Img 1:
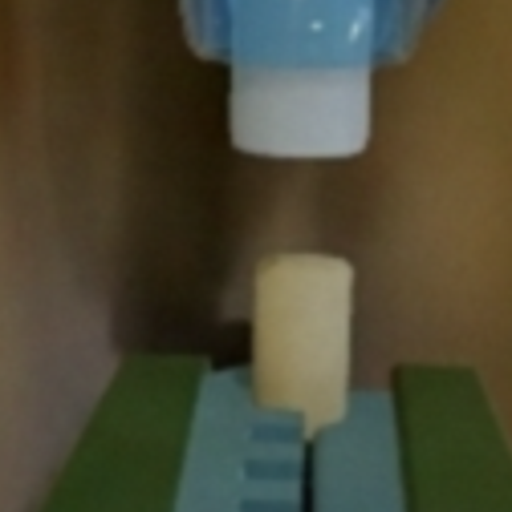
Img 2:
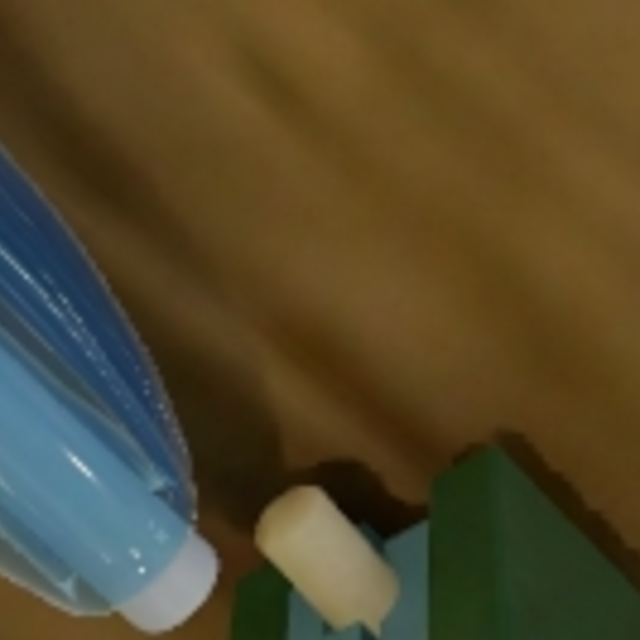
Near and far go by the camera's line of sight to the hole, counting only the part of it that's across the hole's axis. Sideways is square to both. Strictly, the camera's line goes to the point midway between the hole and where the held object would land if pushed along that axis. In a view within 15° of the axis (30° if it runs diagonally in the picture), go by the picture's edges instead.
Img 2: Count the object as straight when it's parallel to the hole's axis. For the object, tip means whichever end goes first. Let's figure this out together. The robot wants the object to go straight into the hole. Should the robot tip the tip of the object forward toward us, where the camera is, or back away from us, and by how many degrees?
Forward toward us, 4 degrees.
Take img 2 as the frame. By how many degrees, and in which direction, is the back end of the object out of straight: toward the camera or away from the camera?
4°, toward the camera
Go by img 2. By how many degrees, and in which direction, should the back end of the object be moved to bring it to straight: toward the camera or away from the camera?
4°, away from the camera
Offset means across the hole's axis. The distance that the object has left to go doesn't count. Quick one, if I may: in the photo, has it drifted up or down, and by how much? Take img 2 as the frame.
Up, 5 mm
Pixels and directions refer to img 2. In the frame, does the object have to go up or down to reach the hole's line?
It has to go down in the frame.
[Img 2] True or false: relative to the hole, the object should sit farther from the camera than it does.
False
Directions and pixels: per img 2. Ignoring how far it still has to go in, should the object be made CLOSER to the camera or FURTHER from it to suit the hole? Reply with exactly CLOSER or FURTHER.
CLOSER
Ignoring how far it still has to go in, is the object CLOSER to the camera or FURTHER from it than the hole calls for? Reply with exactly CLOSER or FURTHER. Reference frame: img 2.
FURTHER
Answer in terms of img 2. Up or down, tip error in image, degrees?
Up 4°
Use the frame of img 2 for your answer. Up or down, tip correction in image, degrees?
Down 4°
